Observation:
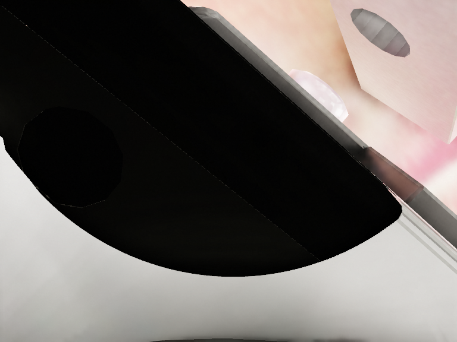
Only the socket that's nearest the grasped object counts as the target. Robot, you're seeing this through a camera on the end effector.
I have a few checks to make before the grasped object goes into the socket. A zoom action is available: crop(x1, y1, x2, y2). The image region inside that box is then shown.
crop(267, 0, 457, 190)
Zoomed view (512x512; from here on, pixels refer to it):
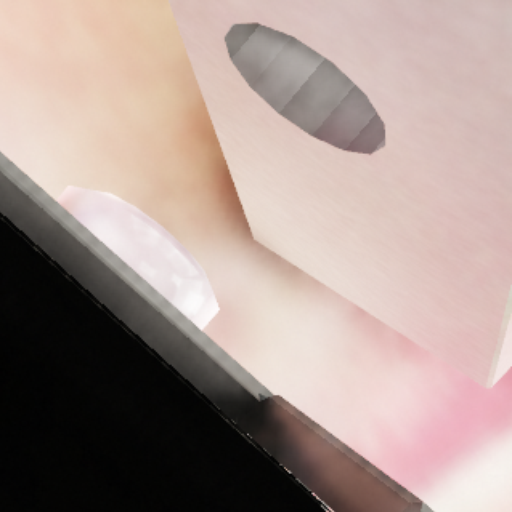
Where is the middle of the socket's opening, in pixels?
(302, 90)
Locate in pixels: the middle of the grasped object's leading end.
(150, 239)
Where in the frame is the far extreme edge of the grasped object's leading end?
(137, 255)
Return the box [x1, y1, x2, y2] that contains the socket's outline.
[224, 22, 385, 153]
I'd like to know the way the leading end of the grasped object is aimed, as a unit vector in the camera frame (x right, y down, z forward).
[0.64, -0.76, -0.09]
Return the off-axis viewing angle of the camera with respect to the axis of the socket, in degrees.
71
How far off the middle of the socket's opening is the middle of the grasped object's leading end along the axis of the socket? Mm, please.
26 mm
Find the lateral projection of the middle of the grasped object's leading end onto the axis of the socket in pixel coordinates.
(154, 266)
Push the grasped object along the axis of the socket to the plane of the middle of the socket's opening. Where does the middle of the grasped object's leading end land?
(315, 41)
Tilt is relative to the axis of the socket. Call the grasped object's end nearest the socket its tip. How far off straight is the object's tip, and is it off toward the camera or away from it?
4°, away from the camera
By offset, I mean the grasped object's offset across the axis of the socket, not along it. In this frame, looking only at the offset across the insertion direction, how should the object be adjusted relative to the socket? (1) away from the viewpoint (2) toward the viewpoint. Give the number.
1
